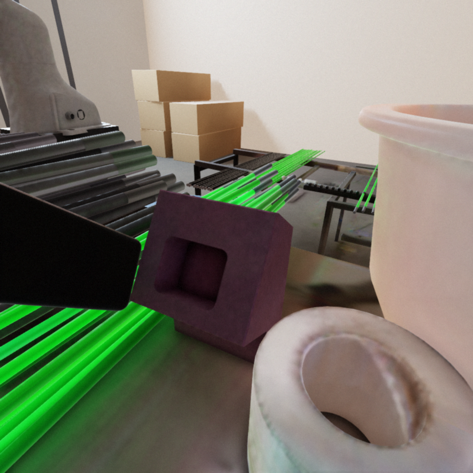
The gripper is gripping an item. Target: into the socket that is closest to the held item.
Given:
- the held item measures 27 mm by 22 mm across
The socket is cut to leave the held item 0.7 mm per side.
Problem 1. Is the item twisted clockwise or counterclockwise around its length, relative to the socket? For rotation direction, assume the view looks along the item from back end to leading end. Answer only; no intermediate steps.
counterclockwise
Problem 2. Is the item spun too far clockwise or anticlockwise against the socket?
anticlockwise
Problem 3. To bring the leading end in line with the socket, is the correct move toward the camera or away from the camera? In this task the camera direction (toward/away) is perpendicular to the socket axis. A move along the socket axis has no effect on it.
toward
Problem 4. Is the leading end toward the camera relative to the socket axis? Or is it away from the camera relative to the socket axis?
away
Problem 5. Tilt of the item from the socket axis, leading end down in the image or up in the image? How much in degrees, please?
down, 8.9 degrees
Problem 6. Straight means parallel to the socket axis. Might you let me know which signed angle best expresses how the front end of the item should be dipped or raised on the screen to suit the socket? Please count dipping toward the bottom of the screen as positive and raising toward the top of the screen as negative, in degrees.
-8.9°
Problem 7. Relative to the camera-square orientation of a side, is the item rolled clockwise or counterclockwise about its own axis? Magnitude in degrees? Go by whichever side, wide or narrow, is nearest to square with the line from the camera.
counterclockwise, 4.4 degrees
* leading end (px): [105, 271]
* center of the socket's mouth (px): [188, 271]
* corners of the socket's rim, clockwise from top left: [167, 234], [229, 251], [212, 312], [152, 290]
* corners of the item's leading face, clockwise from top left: [85, 238], [146, 242], [130, 311], [67, 299]
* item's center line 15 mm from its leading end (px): [64, 262]
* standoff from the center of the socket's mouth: 26 mm
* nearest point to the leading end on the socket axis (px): [145, 270]
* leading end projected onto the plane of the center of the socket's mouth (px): [155, 272]
